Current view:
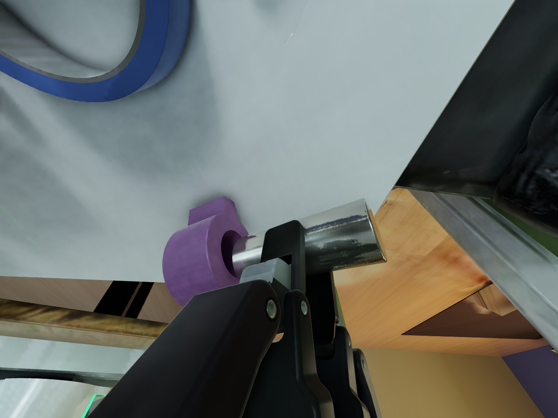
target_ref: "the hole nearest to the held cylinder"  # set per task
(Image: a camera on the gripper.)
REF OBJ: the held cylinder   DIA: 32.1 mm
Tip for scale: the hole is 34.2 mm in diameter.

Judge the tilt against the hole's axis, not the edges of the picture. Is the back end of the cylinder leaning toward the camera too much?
Yes
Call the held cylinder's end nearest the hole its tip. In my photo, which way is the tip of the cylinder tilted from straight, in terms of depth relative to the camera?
Away from the camera
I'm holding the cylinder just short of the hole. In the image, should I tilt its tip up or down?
Down
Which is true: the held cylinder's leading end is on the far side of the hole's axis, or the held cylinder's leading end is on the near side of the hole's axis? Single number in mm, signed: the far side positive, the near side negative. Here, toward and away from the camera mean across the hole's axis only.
-1.0
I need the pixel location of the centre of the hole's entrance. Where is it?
(236, 253)
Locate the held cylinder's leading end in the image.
(248, 259)
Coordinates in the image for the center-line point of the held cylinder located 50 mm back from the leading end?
(316, 243)
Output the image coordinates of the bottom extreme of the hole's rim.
(242, 277)
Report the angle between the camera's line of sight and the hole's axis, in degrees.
59°
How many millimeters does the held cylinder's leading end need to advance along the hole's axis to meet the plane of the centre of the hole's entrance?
8.4 mm
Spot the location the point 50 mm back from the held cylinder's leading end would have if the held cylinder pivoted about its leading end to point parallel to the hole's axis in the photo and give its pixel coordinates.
(319, 238)
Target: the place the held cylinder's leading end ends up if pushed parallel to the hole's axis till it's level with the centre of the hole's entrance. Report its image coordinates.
(238, 263)
